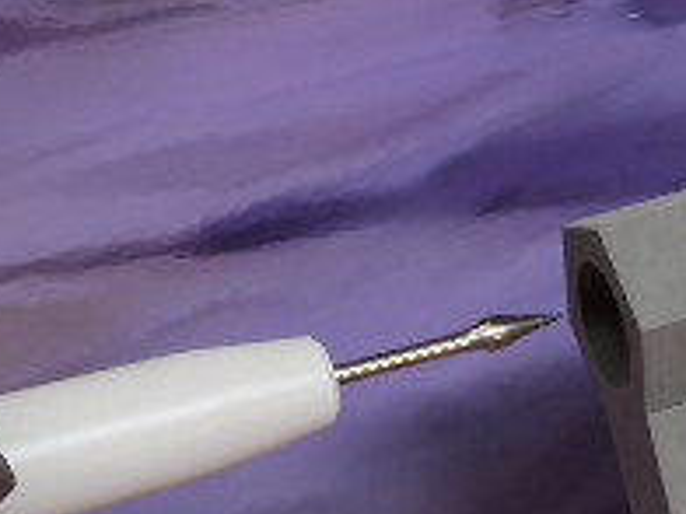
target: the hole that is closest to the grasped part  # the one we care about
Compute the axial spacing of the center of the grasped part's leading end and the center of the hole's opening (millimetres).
3.0 mm

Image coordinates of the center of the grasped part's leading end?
(562, 314)

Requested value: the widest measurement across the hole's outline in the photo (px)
135 px

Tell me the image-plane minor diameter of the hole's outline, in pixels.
39 px

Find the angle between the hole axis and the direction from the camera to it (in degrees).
73 deg

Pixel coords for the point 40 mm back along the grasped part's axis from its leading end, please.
(67, 448)

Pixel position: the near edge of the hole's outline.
(622, 320)

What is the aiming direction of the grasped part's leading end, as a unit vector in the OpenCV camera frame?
[0.92, -0.26, 0.28]

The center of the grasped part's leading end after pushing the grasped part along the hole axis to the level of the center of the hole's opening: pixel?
(597, 304)

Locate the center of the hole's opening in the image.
(603, 325)

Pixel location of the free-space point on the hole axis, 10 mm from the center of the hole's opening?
(485, 360)

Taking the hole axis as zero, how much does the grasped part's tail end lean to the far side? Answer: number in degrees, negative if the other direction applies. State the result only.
-1
